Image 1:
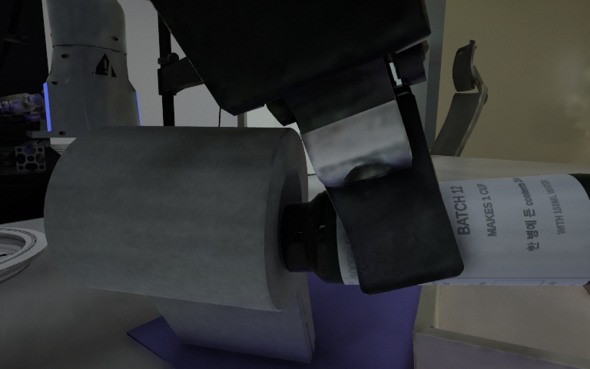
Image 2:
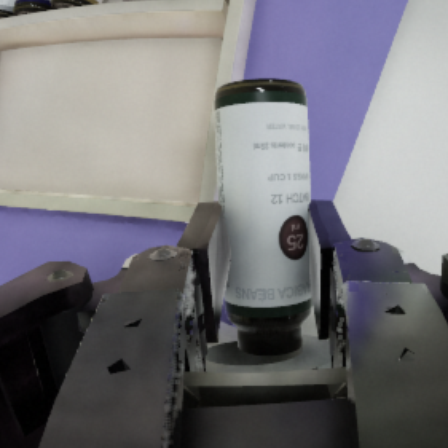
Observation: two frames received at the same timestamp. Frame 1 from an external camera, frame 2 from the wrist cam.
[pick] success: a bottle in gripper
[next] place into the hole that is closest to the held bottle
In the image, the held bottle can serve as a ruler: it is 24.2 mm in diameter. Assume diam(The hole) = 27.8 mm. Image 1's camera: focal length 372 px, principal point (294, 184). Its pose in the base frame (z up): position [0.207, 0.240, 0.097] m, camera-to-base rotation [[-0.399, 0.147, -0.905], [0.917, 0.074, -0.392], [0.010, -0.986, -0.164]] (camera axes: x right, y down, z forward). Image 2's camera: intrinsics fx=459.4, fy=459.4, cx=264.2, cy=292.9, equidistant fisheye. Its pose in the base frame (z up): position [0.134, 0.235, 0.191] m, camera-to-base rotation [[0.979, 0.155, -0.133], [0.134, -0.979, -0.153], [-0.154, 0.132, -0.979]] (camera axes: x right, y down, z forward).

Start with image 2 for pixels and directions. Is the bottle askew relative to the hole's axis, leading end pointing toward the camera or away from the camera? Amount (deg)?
7° away
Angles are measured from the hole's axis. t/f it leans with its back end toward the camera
true
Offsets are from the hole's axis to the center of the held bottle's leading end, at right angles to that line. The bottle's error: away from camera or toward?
Away from the camera.
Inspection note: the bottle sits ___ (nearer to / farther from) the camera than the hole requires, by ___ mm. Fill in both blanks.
Farther from, 3 mm
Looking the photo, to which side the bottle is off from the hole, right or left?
Right
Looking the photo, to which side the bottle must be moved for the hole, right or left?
Left
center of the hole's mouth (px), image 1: (291, 218)
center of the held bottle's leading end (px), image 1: (291, 237)
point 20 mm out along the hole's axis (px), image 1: (364, 223)
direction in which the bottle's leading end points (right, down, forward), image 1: [-0.96, 0.07, 0.26]
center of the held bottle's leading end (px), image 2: (270, 343)
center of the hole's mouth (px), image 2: (251, 351)
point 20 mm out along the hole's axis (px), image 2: (248, 278)
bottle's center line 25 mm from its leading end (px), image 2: (266, 255)
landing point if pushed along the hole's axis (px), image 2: (270, 347)
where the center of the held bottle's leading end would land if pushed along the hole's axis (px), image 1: (287, 236)
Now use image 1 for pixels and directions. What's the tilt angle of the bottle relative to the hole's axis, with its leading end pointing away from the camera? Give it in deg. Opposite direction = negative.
3
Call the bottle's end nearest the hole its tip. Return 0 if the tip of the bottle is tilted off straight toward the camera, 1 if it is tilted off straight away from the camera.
1
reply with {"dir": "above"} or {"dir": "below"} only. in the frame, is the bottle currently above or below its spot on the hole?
{"dir": "below"}
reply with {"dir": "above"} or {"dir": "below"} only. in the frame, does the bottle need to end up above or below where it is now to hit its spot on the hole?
{"dir": "above"}
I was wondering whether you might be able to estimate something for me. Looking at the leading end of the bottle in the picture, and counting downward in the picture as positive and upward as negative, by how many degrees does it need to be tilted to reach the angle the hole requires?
-6°
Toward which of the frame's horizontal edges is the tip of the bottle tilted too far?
Toward the bottom edge
